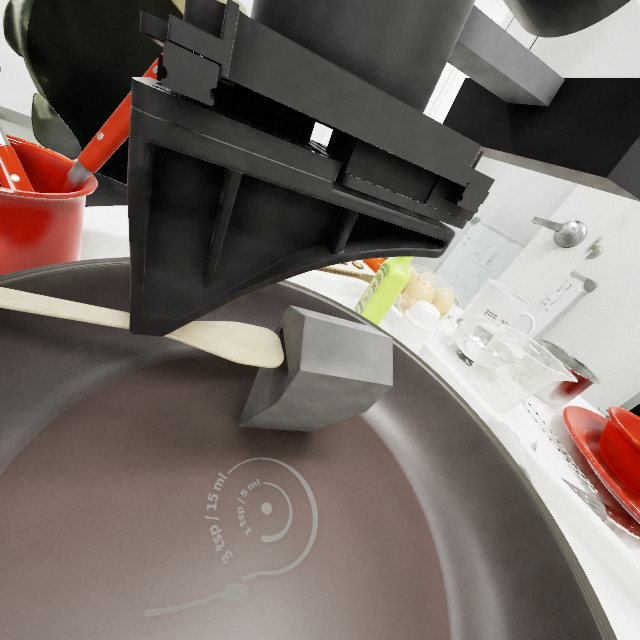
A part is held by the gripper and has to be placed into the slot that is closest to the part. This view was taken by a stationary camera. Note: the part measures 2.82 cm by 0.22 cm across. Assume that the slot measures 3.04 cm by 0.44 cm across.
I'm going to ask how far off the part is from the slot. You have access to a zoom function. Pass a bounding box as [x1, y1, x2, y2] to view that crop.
[20, 170, 360, 510]
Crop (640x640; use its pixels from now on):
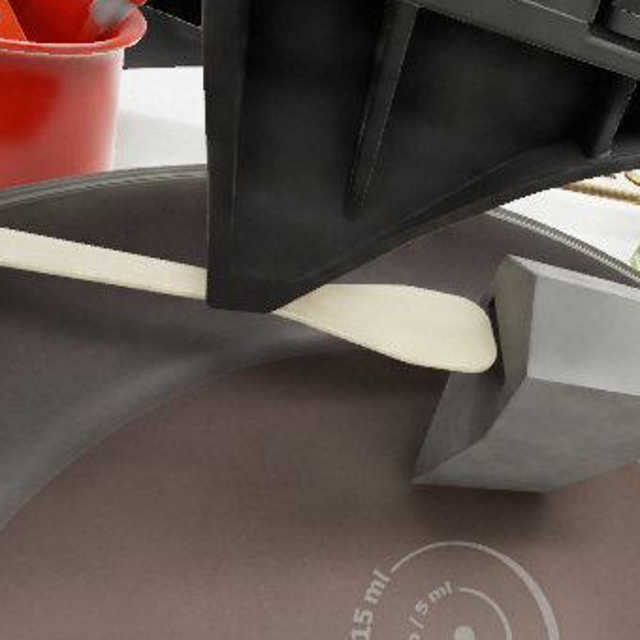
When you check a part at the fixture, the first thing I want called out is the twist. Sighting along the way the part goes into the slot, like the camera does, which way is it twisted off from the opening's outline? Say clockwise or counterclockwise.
counterclockwise
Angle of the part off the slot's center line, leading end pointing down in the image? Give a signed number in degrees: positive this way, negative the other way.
-1
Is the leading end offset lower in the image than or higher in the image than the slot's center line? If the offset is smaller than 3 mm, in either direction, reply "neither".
neither
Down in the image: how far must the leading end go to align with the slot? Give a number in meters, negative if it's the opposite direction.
0.0005
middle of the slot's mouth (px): (496, 340)
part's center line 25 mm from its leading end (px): (398, 320)
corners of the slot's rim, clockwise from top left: (493, 294), (506, 381), (498, 392), (487, 304)
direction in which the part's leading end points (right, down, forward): [0.87, 0.21, 0.44]
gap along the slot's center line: 0.0009 m
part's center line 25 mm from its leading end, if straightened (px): (399, 319)
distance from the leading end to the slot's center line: 0.0008 m
